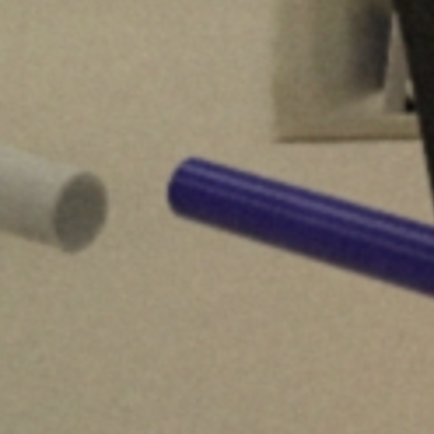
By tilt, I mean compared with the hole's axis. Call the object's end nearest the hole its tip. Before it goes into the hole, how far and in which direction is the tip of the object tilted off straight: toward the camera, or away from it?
3° away from the camera
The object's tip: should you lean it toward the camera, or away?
toward
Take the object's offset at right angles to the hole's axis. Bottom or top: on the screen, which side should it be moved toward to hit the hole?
bottom
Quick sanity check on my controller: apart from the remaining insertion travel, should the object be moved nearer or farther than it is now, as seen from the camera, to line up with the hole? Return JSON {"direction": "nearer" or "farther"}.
{"direction": "farther"}
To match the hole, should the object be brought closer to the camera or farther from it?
Farther
